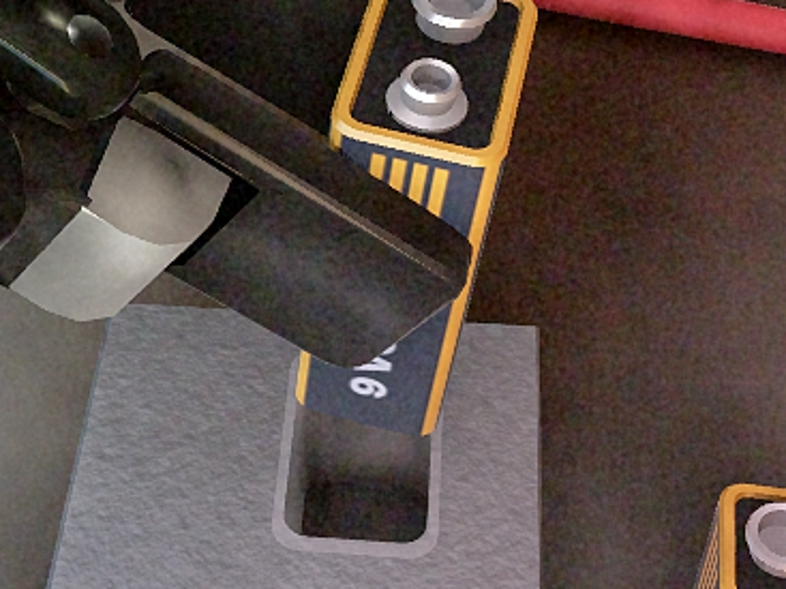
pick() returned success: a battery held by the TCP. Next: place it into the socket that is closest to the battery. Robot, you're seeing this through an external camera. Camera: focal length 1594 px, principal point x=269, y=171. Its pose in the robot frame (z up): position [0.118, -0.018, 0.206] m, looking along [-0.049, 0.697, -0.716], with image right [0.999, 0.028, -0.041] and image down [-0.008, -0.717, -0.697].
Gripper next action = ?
Swing the battery's top 6 degrees left, pivoting on its bottom. Turn it 9 degrees counterclockwise, as seen from its top. Move the battery 2.8 mm left. Then slide it straight in.
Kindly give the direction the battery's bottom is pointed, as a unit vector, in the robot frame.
[-0.11, 0.01, -0.99]
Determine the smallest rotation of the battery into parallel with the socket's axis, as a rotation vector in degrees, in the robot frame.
[-1, -6, 0]
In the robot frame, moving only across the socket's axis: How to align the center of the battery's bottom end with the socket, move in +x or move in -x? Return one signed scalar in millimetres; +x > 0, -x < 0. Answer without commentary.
-2.8
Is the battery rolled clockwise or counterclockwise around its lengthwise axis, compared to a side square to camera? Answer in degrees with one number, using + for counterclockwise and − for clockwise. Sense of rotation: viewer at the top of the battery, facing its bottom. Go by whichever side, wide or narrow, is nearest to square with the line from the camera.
-3
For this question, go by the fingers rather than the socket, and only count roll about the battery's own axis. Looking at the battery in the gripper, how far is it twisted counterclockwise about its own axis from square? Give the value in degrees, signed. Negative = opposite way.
-4
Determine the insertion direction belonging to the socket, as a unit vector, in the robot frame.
[0.00, 0.00, -1.00]
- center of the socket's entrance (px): x=360, y=447
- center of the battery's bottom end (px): x=384, y=338
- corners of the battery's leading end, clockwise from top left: x=339, y=242, x=472, y=274, x=433, y=445, x=288, y=408
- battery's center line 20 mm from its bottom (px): x=406, y=226
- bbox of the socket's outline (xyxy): [281, 359, 434, 545]
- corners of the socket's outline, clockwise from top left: x=301, y=359, x=434, y=367, x=426, y=545, x=281, y=534
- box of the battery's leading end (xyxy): [288, 242, 472, 445]
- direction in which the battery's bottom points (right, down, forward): [-0.07, 0.69, 0.72]
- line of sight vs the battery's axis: 38 degrees
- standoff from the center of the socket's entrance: 22.4 mm
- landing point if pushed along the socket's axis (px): x=382, y=447
